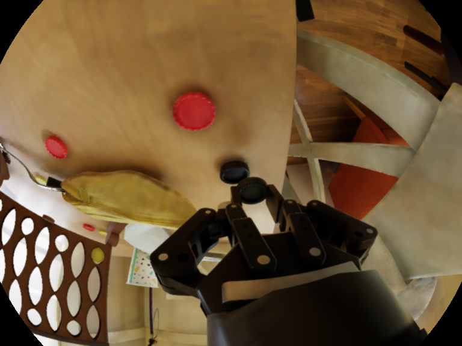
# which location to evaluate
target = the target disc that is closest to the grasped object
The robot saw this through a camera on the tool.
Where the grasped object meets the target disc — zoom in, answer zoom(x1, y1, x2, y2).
zoom(200, 120, 300, 220)
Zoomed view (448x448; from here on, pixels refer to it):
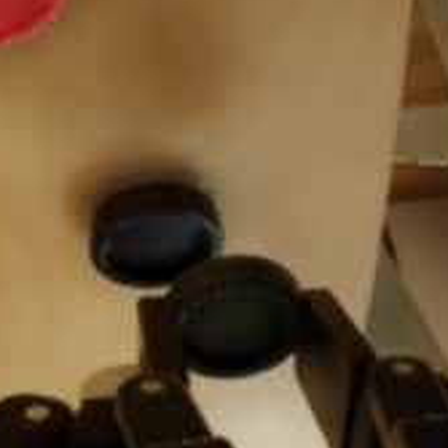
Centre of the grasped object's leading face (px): (232, 308)
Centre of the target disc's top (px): (157, 251)
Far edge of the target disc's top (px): (165, 288)
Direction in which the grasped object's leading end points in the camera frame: [-0.03, -0.63, 0.77]
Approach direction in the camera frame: [-0.09, -0.78, 0.62]
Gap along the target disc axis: 17 mm
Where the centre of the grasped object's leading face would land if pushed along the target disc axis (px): (221, 245)
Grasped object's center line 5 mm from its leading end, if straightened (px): (236, 327)
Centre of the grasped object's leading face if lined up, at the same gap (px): (165, 313)

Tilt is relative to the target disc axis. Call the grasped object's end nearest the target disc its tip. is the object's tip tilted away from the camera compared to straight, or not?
yes

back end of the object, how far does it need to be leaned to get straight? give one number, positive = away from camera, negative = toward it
+13°
